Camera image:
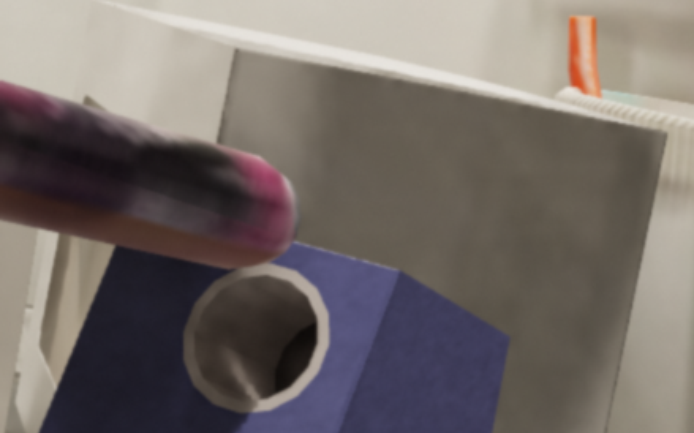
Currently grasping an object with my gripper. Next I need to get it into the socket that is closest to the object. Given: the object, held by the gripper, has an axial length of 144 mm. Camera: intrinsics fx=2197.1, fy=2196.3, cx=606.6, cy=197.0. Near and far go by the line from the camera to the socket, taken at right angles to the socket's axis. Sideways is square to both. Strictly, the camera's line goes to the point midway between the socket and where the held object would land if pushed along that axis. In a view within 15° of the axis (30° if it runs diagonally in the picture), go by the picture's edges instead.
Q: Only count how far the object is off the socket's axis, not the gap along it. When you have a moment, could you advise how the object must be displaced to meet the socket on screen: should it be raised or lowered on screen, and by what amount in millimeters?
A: Lowered, 13.0 mm
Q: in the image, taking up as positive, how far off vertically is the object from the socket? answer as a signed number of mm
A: +13.0 mm
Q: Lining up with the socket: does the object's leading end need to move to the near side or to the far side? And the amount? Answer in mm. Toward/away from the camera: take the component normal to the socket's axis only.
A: far side, 0.4 mm
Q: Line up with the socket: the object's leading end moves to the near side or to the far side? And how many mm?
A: far side, 0.4 mm
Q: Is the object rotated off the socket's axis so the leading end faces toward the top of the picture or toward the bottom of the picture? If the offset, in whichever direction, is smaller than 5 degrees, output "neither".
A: up
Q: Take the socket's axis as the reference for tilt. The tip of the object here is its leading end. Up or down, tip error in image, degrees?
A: Up 10°
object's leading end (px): (257, 216)
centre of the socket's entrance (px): (255, 337)
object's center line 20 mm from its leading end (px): (151, 188)
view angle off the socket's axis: 38 degrees
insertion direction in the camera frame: [0.43, 0.33, 0.84]
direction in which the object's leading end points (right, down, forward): [0.45, 0.16, 0.88]
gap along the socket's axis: 11.4 mm
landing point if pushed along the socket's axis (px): (308, 246)
